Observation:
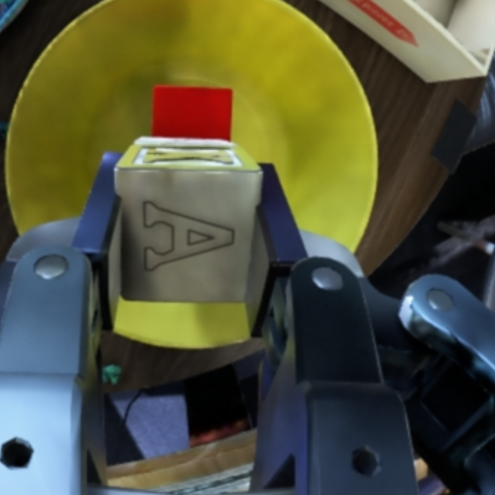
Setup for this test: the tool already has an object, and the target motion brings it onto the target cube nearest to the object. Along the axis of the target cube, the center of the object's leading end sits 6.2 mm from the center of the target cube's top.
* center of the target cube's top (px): (184, 193)
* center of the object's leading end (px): (185, 199)
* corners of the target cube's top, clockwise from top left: (133, 140), (239, 144), (233, 243), (131, 241)
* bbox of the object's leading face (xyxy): [131, 143, 241, 249]
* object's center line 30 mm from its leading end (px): (187, 243)
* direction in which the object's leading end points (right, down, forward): [-0.01, -0.24, 0.97]
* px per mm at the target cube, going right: 3.5
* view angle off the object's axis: 18 degrees
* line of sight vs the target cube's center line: 11 degrees
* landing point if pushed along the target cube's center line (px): (184, 194)
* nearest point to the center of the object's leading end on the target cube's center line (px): (185, 197)
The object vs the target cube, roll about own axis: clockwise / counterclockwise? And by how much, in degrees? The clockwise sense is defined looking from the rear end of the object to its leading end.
counterclockwise, 2 degrees
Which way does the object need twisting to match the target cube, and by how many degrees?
Clockwise, 2°
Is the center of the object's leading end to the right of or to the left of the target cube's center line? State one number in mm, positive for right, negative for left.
-0.1
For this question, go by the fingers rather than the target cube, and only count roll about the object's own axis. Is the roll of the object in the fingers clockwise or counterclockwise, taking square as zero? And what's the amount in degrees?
counterclockwise, 3 degrees
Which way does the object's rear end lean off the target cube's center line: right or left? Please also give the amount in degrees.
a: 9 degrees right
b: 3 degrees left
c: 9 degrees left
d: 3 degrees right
b
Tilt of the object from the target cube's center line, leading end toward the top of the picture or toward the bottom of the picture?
up
